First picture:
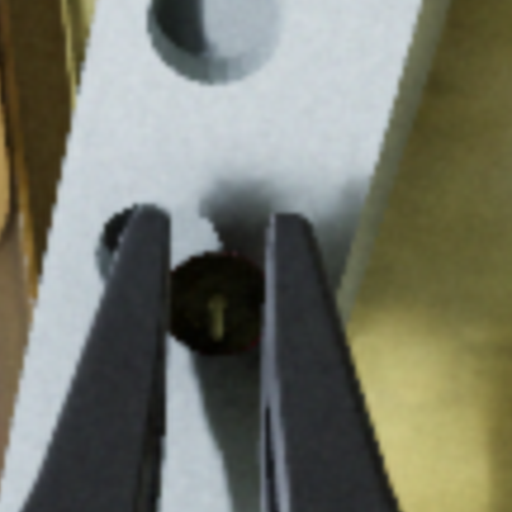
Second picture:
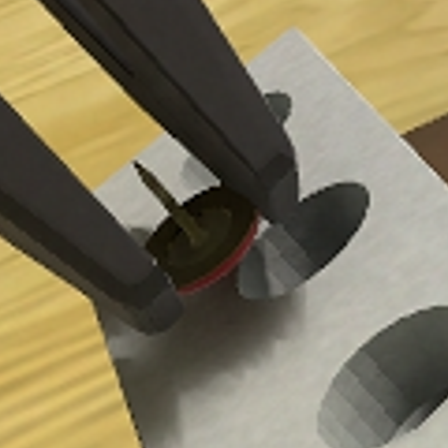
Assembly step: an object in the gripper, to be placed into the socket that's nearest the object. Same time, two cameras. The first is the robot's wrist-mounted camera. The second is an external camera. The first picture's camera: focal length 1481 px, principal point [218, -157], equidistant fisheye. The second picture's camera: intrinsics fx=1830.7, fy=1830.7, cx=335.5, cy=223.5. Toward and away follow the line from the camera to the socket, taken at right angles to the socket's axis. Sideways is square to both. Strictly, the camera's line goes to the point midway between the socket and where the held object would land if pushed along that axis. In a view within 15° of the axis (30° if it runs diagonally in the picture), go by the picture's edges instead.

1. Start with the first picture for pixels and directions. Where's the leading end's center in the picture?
[217, 294]
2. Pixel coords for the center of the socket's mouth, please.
[159, 258]
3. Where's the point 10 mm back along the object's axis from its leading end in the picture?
[217, 337]
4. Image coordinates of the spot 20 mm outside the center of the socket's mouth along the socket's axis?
[150, 372]
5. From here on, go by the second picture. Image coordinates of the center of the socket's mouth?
[302, 239]
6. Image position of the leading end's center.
[215, 256]
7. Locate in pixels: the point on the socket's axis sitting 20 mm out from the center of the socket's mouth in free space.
[137, 47]
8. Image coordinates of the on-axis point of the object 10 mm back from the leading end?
[139, 168]
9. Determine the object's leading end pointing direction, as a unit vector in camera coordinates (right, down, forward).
[0.52, 0.66, 0.55]
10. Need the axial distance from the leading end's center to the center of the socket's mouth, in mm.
3.1 mm
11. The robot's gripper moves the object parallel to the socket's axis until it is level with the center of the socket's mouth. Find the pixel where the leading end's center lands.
[239, 283]
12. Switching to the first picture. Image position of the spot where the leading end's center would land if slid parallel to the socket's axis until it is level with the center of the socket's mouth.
[217, 279]
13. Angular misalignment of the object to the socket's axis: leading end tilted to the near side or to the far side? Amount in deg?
far side, 8°
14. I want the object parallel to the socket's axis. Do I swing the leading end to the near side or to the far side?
near side
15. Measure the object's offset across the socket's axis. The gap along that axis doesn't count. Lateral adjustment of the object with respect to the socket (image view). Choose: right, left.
Left
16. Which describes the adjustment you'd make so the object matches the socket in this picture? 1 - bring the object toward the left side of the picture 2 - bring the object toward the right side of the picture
1
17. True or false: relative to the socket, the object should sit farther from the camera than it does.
False
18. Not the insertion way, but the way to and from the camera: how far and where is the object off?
2.0 mm too far from the camera
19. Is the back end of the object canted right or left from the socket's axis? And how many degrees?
0°
